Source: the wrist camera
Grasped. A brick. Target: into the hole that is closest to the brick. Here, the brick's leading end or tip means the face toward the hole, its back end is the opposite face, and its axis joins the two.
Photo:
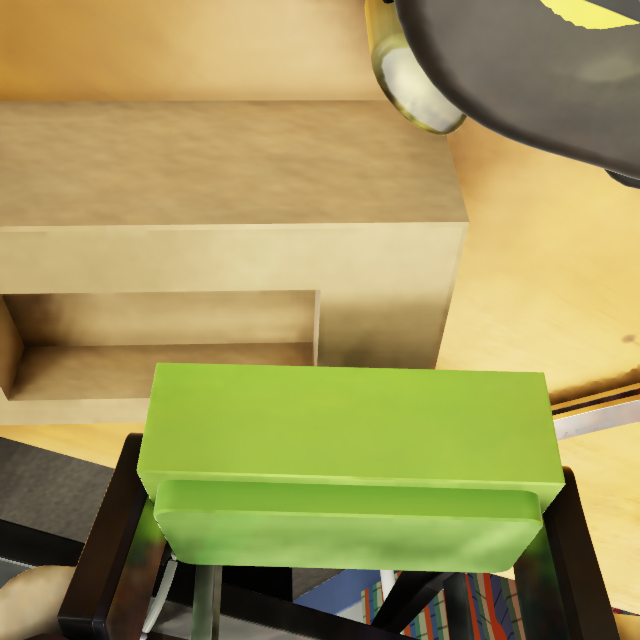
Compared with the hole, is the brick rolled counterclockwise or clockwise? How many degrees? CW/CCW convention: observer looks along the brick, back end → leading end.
Counterclockwise, 1°

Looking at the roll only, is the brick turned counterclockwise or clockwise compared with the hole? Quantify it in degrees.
Counterclockwise, 1°

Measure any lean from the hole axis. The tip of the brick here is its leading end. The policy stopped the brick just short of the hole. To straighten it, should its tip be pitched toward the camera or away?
Its tip should be pitched away from the camera.

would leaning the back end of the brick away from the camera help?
no

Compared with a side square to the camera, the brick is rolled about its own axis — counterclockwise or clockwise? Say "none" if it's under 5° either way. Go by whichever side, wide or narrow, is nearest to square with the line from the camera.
none

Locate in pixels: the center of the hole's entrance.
(152, 349)

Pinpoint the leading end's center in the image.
(345, 412)

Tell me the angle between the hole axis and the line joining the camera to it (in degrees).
52°

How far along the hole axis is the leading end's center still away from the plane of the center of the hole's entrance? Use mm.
15.4 mm

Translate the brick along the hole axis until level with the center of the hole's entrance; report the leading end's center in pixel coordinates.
(340, 346)

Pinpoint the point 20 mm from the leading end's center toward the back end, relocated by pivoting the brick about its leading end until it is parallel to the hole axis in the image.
(353, 515)
